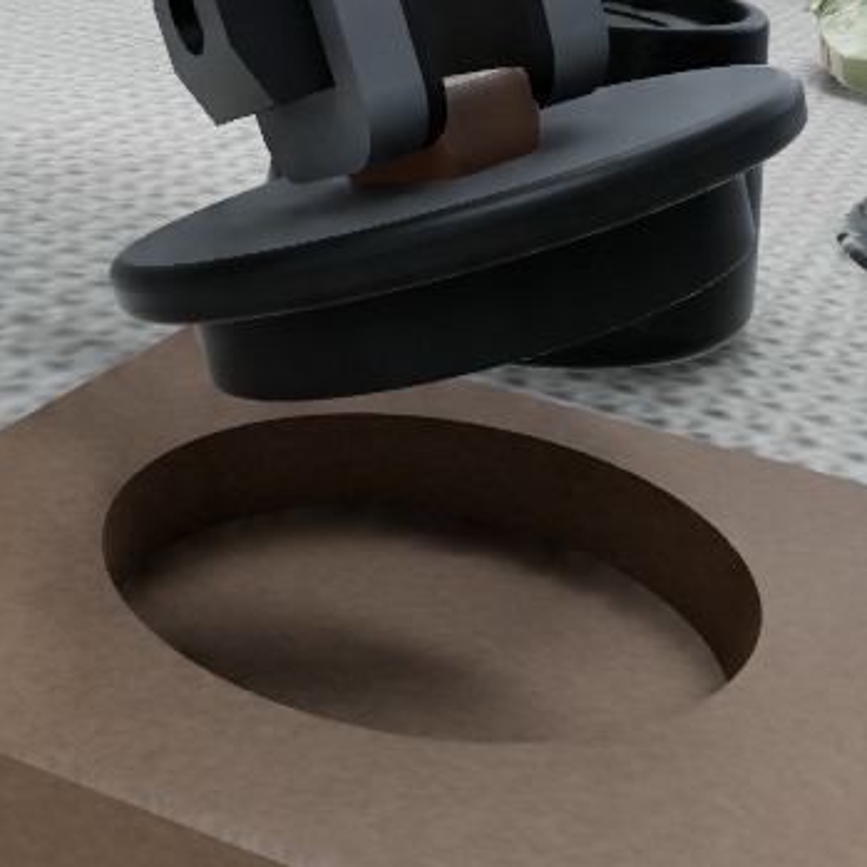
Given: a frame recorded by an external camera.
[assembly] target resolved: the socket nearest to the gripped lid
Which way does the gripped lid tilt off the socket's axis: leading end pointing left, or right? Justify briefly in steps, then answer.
Leading end at [475, 303]
10 mm back along its center line: [447, 191]
If it were straight, that would be at [492, 191]
The difference has a component of 44.8 px left
At about 11.81 px/mm, that's 44.8 / 11.81 = 3.8 mm
Its tail end leans asin(3.8 / 10) = 22° that way, so its leading end points right
Final answer: right

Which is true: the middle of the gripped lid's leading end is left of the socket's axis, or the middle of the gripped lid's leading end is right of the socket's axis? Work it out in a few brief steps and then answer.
Leading end at [475, 303], socket at [431, 547]
Gap along the axis ≈ 23.1 mm
Pushed straight in, it lands at [441, 534]
Its miss has a component of 8.2 px right
Scale that way ≈ 10.71 px/mm
Offset = 8.2 / 10.71 = 0.8 mm
Final answer: right

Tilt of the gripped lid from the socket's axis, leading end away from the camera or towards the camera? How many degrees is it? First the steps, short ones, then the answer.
If it were straight, the gripped lid would be seen about 71° from end-on
It's seen about 78° from end-on
Its tail end leans 78 - 71 = 7° away from the camera, so its leading end points towards the camera
Final answer: towards, 7°

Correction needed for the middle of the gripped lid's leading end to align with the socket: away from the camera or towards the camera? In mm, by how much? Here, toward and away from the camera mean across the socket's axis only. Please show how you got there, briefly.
Leading end at [475, 303], socket at [431, 547]
Gap along the axis ≈ 23.1 mm
Pushed straight in, it lands at [441, 534]
Its miss has a component of 13.5 px away from the camera
Scale that way ≈ 4.99 px/mm
Offset = 13.5 / 4.99 = 2.7 mm
Final answer: towards, 2.7 mm

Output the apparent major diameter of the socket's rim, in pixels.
665 px

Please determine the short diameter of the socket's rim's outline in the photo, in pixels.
319 px

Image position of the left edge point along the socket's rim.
[113, 500]
